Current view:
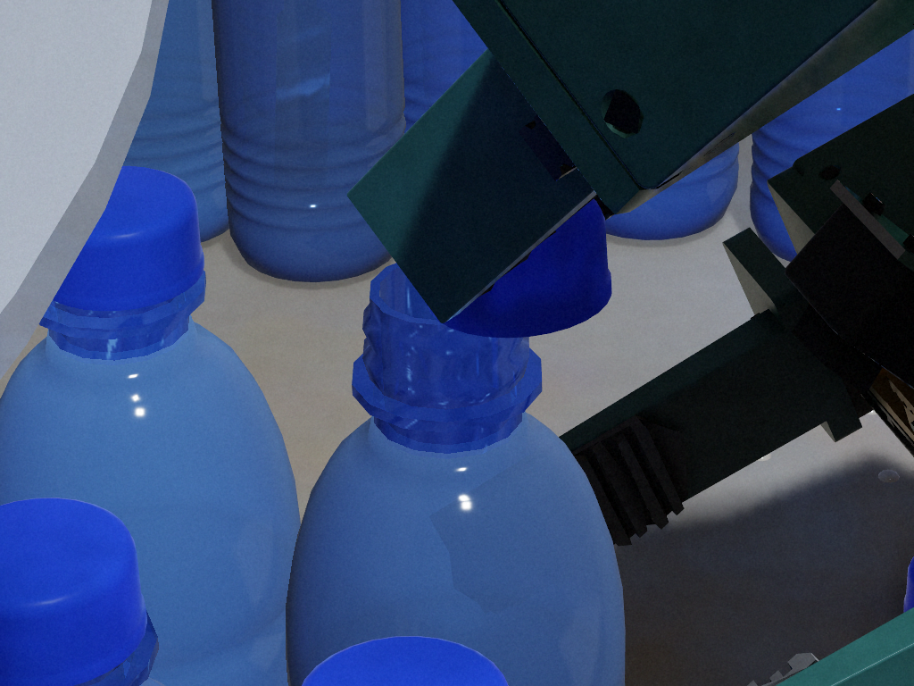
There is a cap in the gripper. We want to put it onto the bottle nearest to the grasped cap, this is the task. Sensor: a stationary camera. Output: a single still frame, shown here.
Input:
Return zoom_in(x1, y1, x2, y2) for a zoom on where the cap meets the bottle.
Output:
zoom_in(240, 20, 780, 560)
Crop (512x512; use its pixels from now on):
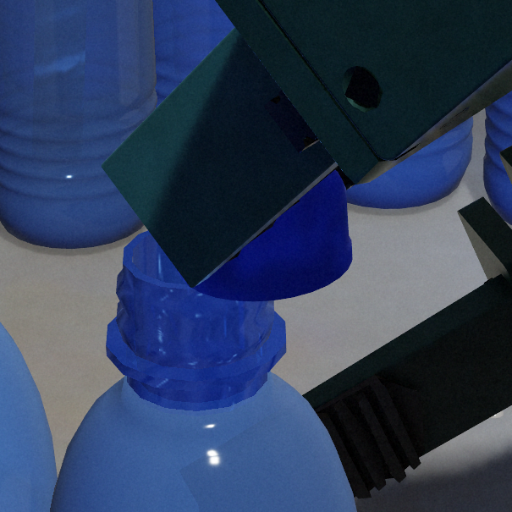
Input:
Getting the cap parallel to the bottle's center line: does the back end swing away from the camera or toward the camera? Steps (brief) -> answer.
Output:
If it were straight, the cap would be seen about 61° from end-on
It's seen about 63° from end-on
Its back end leans 63 - 61 = 2° away from the camera, so its leading end points toward the camera
Answer: Toward
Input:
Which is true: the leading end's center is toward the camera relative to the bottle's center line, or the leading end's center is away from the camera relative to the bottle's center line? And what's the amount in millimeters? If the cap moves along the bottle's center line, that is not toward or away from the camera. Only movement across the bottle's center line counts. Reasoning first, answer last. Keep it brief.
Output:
Leading end at [264, 260], bottle at [193, 254]
Gap along the axis ≈ 2.8 mm
Pushed straight on, it lands at [264, 275]
Its miss has a component of 23.1 px toward the camera
Scale that way ≈ 2.88 px/mm
Offset = 23.1 / 2.88 = 8.0 mm
Answer: Toward, 8.0 mm
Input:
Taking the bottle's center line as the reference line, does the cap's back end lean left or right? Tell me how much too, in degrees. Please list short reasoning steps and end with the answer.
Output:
Leading end at [264, 260]
10 mm back along its center line: [260, 205]
If it were straight, that would be at [263, 206]
The difference has a component of 3.3 px left
At about 6.12 px/mm, that's 3.3 / 6.12 = 0.5 mm
Its back end leans asin(0.5 / 10) = 3° that way, so its leading end points right
Answer: Left, 3°
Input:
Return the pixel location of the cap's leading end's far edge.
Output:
[262, 222]
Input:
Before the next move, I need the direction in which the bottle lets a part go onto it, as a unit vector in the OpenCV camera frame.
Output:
[0.03, 0.87, 0.50]
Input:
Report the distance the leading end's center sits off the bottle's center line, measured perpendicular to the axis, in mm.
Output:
14.3 mm
